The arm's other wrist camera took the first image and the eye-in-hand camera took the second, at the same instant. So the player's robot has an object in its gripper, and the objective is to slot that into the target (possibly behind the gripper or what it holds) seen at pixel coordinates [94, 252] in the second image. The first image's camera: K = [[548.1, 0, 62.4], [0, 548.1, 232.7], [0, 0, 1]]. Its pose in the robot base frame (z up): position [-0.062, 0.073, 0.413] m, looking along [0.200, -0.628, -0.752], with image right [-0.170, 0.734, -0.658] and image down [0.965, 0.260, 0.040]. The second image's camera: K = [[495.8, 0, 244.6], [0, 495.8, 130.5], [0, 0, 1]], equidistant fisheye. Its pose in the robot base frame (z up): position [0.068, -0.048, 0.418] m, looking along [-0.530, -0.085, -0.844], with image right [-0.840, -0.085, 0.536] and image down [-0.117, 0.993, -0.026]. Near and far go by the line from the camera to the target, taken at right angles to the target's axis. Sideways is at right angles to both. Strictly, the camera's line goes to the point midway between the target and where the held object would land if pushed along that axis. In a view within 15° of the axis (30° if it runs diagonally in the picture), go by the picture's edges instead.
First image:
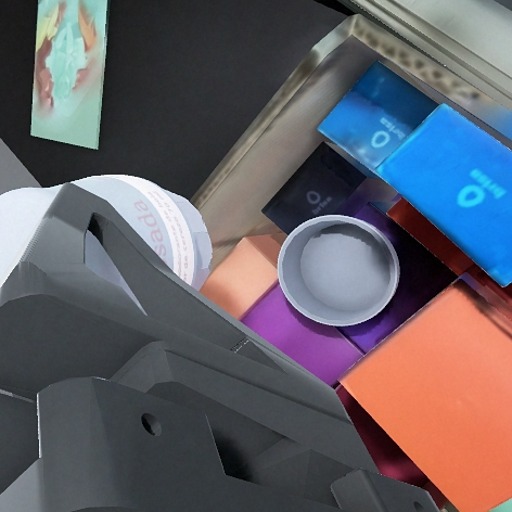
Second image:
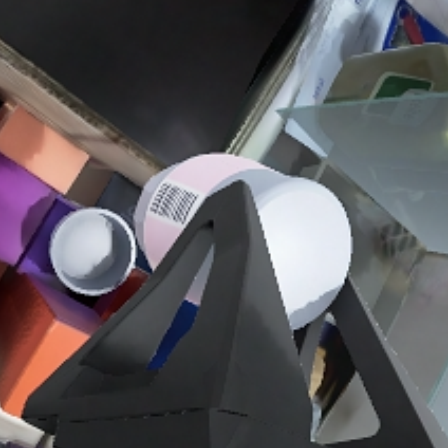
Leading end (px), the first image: (154, 250)
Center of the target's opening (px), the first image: (333, 270)
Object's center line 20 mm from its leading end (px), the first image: (125, 255)
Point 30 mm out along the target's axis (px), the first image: (313, 276)
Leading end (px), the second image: (187, 217)
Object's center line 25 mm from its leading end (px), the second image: (216, 229)
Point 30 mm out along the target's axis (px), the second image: (109, 263)
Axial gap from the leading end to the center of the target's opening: 107.6 mm
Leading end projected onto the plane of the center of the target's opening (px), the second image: (109, 193)
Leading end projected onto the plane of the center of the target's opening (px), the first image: (264, 236)

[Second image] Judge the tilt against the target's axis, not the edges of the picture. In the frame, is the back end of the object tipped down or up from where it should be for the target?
down

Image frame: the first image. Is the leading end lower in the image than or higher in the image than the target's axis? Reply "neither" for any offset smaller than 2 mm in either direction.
Higher

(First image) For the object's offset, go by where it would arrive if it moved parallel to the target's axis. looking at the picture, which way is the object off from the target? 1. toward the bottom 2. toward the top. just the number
2
